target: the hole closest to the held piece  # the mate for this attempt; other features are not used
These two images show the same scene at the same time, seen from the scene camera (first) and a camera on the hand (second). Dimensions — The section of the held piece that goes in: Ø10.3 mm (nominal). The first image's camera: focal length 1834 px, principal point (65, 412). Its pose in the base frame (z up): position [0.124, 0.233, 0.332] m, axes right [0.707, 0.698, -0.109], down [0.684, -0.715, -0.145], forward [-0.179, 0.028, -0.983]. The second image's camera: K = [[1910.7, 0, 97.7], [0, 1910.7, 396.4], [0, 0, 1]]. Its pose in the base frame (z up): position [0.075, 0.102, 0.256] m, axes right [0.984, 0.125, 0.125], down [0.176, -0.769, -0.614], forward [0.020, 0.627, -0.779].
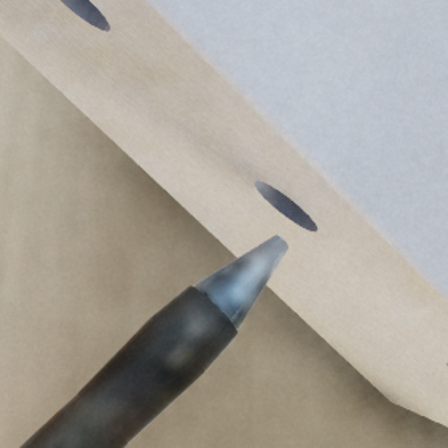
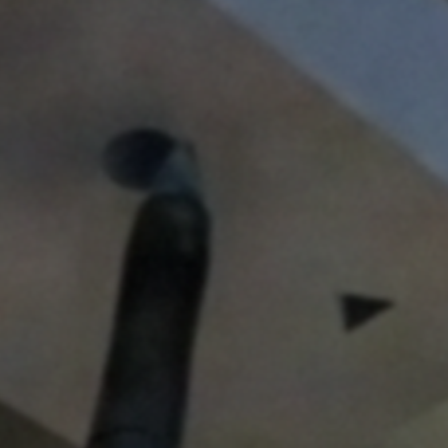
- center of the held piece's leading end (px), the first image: (283, 240)
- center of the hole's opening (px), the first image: (285, 206)
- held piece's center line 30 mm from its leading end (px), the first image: (125, 399)
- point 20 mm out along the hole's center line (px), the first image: (196, 318)
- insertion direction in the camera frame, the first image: [0.62, -0.78, 0.05]
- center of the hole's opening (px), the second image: (143, 160)
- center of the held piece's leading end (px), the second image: (185, 144)
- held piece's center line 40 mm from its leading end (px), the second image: (148, 390)
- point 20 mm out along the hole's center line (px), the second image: (142, 275)
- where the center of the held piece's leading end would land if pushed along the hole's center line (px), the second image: (185, 112)
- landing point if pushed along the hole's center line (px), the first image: (310, 206)

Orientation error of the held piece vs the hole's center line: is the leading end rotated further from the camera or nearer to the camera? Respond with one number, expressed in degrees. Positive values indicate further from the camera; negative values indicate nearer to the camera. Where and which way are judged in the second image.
1

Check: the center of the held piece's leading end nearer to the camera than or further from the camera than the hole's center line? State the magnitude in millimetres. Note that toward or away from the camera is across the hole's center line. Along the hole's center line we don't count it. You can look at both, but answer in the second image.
nearer, 9 mm

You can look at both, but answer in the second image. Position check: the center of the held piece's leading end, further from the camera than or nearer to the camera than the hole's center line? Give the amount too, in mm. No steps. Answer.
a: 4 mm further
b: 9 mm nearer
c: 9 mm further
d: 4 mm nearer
b
